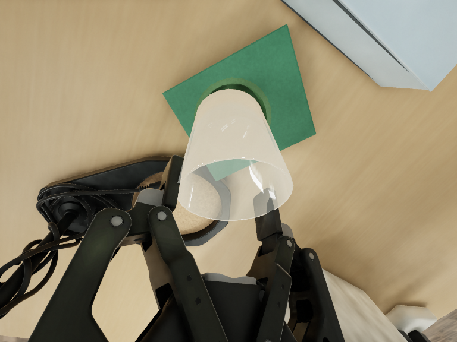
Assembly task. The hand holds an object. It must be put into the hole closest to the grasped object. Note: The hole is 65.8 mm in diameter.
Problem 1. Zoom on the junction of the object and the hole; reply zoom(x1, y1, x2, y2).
zoom(170, 80, 350, 260)
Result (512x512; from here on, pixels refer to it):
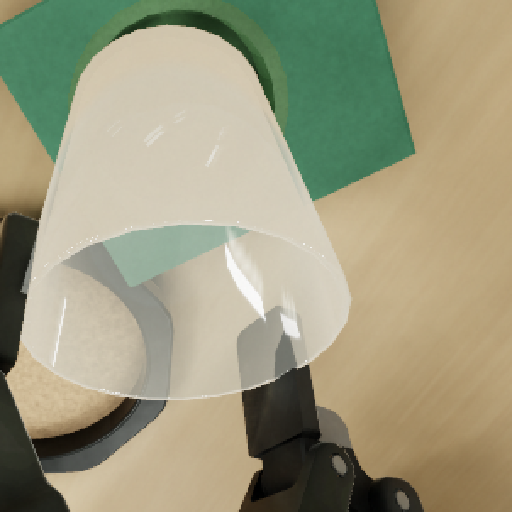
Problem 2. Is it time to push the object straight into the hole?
No. Tilt the object's back end 3 degrees to the right and 24 degrees toward the top of the picture, pivoting on its leading end. Move the object 5 mm to the right and 3 mm toward the bottom of the picture. Then push it straight in.
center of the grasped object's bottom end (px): (167, 115)
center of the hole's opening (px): (180, 115)
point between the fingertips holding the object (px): (152, 264)
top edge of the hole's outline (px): (181, 9)
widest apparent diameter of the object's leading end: 191 px
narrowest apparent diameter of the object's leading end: 160 px
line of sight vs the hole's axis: 14 degrees
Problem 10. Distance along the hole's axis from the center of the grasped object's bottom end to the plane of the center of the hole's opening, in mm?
Can't tell exactly when looking along the axis: about 1 to 21 mm. A look from the side would settle it.
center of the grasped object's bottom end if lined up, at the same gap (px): (184, 123)
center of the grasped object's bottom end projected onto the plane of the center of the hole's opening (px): (164, 107)
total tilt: 24 degrees
